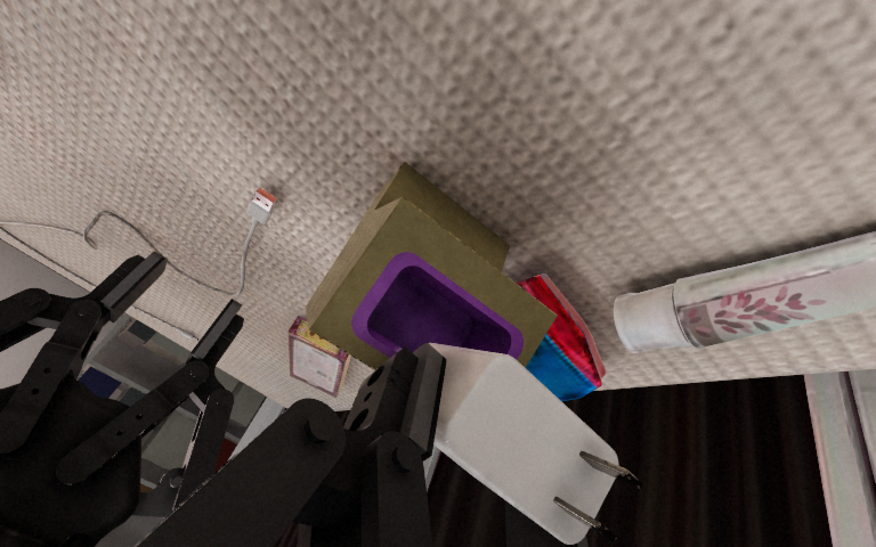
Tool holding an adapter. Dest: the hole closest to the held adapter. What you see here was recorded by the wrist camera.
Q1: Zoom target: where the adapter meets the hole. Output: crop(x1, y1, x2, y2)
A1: crop(220, 97, 670, 547)
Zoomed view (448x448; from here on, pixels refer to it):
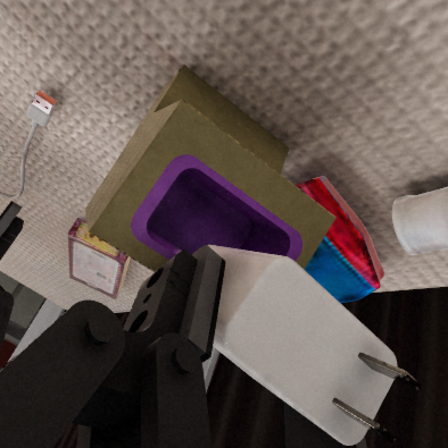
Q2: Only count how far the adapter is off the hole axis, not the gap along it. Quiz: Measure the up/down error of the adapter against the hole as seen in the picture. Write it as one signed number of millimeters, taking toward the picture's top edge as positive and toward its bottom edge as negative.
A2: -25.8 mm
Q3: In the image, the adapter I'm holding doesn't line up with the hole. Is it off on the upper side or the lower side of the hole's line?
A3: lower
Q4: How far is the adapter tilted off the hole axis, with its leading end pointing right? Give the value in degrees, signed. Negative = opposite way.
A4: -5
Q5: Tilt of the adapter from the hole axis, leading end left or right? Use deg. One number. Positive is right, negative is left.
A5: -5
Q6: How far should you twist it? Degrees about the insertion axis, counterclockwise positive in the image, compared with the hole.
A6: +7
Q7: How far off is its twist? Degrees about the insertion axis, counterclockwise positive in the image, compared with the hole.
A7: -7
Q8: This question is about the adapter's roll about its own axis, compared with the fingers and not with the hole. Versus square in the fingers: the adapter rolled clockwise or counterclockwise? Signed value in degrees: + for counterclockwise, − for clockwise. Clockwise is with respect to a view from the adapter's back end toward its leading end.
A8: 0
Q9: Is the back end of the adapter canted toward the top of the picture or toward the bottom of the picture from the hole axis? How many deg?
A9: up, 8°
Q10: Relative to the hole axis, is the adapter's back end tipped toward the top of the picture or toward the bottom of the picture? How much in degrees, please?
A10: up, 8°
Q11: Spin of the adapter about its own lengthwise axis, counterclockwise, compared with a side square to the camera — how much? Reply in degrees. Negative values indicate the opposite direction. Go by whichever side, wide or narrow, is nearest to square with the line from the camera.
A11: -13
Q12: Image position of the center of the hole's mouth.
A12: [222, 235]
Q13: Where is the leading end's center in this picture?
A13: [234, 312]
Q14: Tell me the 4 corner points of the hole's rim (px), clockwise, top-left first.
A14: [187, 161], [296, 239], [254, 305], [139, 231]
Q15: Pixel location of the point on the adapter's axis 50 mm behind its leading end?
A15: [320, 353]
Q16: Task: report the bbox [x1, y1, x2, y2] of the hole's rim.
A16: [139, 161, 296, 305]
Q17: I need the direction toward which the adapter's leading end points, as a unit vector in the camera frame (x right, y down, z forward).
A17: [-0.38, 0.09, 0.92]
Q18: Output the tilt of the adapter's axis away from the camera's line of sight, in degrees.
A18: 27°
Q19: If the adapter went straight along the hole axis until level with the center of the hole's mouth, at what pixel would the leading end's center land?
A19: [228, 306]
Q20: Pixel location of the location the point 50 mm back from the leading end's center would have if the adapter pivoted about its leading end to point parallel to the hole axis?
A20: [306, 385]
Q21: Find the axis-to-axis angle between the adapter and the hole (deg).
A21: 9°
